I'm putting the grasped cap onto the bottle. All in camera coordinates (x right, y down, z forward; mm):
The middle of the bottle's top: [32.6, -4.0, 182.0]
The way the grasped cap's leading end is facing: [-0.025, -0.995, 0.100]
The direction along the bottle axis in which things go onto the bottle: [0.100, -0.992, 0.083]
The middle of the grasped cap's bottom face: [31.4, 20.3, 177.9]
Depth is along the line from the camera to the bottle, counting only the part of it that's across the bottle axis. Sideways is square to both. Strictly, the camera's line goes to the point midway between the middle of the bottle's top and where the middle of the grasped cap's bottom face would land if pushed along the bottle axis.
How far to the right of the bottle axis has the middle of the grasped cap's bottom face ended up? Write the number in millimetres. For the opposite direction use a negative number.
1.6
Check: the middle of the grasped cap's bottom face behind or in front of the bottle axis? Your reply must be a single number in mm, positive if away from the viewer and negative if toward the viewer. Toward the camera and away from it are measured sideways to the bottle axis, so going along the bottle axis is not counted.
-1.8
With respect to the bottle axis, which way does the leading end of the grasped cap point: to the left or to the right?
left
